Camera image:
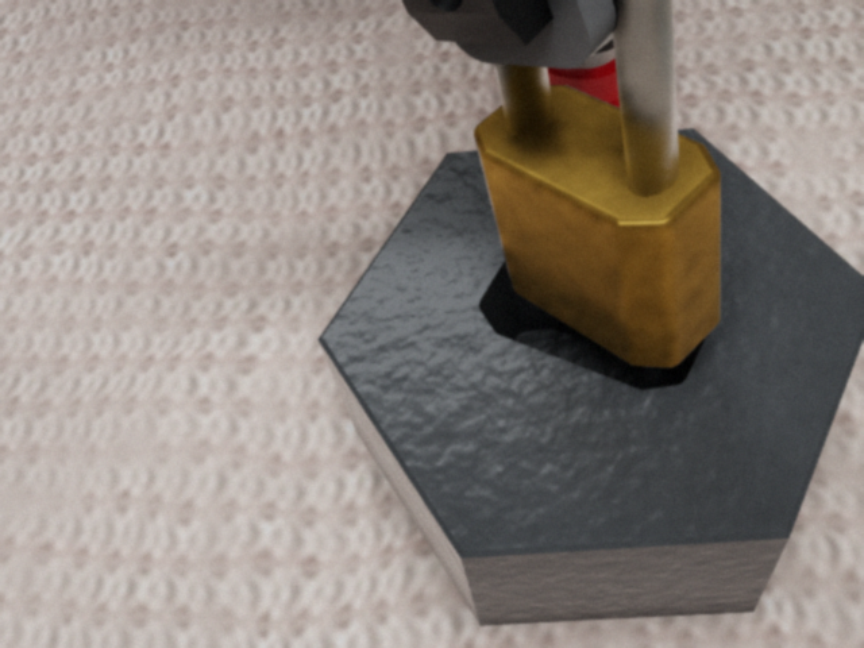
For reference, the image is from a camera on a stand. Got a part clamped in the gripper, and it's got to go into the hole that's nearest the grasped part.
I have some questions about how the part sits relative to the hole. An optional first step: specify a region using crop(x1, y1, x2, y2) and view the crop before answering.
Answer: crop(374, 0, 864, 490)
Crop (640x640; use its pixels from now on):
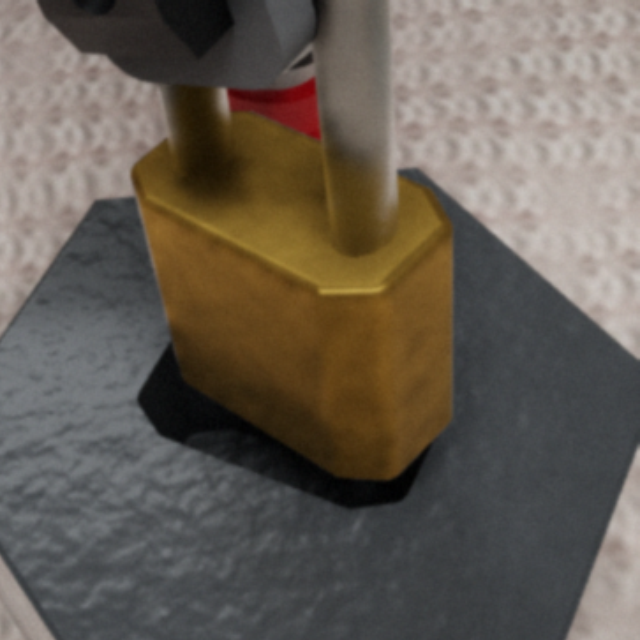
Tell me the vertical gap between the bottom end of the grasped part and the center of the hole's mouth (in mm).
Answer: 8.1
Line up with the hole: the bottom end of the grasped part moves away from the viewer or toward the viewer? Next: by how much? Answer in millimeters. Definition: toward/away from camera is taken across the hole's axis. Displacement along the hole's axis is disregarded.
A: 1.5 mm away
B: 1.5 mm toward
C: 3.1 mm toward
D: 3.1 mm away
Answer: A
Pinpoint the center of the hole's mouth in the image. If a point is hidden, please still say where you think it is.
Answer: (284, 410)
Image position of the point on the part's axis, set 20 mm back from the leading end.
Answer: (291, 269)
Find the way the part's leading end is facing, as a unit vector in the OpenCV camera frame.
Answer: [0.22, 0.62, 0.75]
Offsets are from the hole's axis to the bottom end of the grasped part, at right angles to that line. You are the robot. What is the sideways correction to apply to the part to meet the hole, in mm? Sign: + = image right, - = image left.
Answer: -2.7 mm
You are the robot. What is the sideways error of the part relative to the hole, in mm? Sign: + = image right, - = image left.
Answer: +2.7 mm
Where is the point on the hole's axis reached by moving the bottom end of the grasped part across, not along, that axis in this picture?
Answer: (285, 374)
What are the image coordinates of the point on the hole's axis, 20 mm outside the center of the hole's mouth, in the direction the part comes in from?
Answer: (286, 315)
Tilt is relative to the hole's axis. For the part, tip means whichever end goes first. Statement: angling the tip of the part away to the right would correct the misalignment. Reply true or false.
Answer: false
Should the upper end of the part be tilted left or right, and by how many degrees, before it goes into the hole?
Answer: Right, 6 degrees
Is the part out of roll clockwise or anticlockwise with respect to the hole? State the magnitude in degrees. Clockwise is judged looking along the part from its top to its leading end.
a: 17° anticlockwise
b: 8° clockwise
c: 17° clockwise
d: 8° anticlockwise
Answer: c
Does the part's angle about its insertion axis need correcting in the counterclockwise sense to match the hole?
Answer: Yes.
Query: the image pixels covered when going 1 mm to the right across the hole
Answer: 7.8
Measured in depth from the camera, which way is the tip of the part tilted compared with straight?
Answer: Toward the camera
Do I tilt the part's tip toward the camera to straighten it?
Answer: No.
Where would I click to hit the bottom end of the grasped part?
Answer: (306, 384)
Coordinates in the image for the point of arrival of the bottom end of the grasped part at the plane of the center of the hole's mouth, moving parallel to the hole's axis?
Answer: (305, 420)
